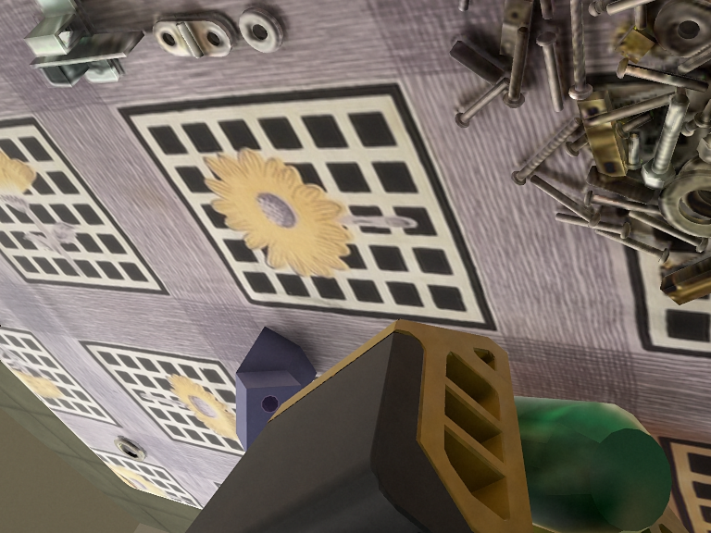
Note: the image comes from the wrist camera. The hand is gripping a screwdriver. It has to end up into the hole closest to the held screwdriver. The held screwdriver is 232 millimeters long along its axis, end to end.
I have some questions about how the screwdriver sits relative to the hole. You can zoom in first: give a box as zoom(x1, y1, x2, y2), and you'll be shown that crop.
zoom(230, 330, 330, 430)
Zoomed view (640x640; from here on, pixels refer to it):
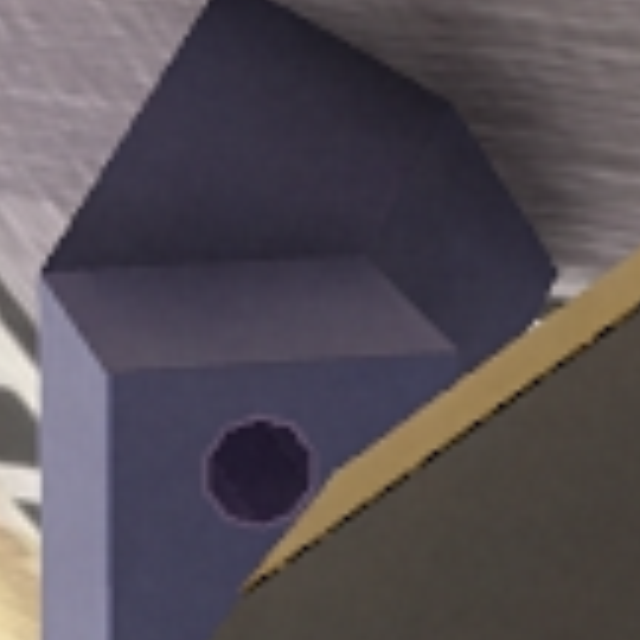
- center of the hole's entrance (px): [259, 472]
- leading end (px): [343, 486]
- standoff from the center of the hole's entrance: 16.7 mm
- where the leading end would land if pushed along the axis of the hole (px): [297, 428]
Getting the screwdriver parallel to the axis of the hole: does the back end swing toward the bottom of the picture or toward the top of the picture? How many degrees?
Hard to tell from this view: somewhere between 30.0 degrees up and 20.0 degrees down. I'd look again from closer, or from another side.
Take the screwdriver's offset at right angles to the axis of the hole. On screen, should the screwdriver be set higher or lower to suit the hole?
lower
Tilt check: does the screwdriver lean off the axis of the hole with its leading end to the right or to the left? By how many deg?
Unclear from this view: somewhere between 45.0 degrees left and 5.0 degrees right. A closer look or another angle would help.
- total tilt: 11.8 degrees
